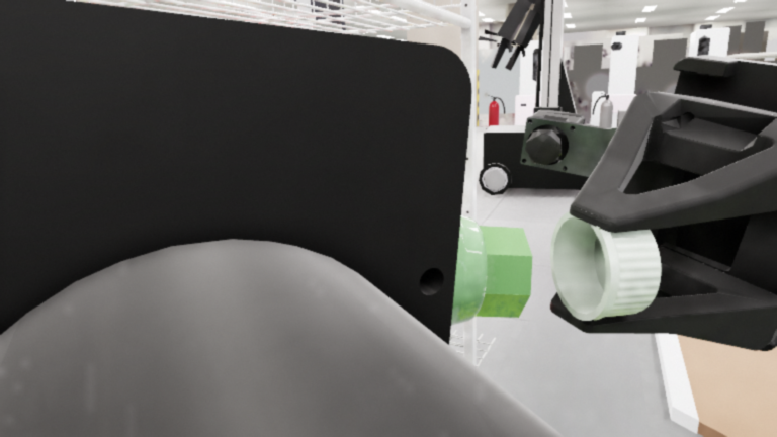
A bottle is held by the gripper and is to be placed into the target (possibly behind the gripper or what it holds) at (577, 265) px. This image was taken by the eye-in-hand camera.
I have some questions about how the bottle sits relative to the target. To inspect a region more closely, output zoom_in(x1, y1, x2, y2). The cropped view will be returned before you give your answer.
zoom_in(390, 150, 650, 410)
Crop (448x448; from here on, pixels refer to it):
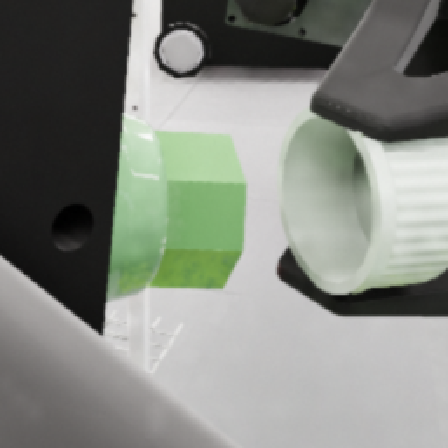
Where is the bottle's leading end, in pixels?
[214, 208]
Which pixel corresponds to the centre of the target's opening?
[324, 198]
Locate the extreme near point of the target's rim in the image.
[373, 194]
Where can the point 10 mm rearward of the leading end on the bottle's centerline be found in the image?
[156, 206]
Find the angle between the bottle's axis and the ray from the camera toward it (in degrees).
69 degrees
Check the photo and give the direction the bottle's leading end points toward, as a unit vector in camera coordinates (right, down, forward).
[0.99, 0.05, 0.12]
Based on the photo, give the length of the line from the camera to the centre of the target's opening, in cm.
15.6 cm
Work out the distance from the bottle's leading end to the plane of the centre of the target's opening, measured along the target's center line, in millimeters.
20 mm
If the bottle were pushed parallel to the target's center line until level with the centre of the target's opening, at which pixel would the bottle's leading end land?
[323, 198]
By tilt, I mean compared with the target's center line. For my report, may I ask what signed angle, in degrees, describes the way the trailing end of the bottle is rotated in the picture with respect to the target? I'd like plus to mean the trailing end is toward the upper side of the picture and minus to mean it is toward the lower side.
+7°
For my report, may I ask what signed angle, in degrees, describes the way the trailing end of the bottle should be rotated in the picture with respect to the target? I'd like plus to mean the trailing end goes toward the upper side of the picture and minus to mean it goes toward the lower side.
-7°
